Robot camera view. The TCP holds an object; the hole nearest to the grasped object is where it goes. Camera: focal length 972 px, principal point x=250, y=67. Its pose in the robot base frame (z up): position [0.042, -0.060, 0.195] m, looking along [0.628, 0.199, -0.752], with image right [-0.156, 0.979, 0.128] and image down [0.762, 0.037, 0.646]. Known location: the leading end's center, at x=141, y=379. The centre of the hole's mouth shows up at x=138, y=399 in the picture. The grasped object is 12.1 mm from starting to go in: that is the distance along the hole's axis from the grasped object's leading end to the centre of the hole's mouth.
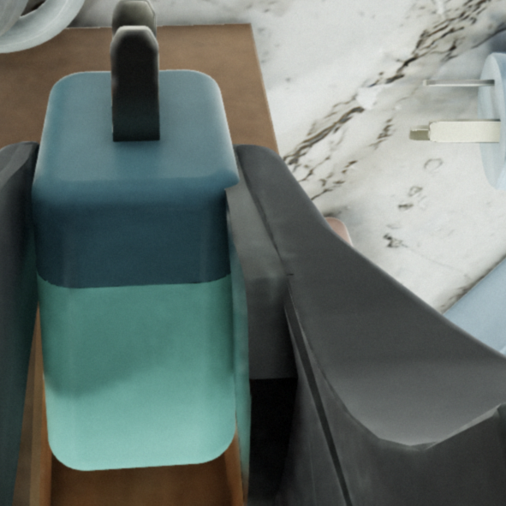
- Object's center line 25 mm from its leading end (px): x=138, y=245
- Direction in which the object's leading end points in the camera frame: [-0.02, 0.93, 0.37]
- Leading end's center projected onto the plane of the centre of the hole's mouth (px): x=142, y=420
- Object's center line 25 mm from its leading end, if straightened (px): x=141, y=282
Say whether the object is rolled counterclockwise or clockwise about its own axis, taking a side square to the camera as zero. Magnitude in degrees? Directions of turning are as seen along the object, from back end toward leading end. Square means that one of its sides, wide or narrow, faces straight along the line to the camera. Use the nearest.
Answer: 0°
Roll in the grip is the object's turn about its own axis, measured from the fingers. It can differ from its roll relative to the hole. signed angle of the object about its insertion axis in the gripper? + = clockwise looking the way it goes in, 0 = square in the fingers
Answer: -4°
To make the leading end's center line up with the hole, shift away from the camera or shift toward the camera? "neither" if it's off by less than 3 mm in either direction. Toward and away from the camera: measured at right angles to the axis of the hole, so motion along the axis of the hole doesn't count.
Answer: Away
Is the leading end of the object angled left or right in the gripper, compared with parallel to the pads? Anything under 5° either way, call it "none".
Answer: none
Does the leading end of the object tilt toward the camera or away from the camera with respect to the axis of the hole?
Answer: Toward
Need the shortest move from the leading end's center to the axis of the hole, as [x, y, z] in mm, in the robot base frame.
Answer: [0.0, -0.4, -3.9]
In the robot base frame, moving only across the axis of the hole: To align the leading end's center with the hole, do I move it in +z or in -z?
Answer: -z
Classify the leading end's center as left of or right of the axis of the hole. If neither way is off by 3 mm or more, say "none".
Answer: none
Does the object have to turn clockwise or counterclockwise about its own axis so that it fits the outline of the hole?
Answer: Counterclockwise
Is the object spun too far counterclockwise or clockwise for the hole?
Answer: Clockwise
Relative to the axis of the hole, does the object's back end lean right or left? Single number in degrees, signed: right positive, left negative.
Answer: -1
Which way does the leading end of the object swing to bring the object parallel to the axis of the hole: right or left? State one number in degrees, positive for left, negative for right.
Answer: 1
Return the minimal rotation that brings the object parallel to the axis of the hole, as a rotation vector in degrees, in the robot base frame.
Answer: [-2, 18, 0]
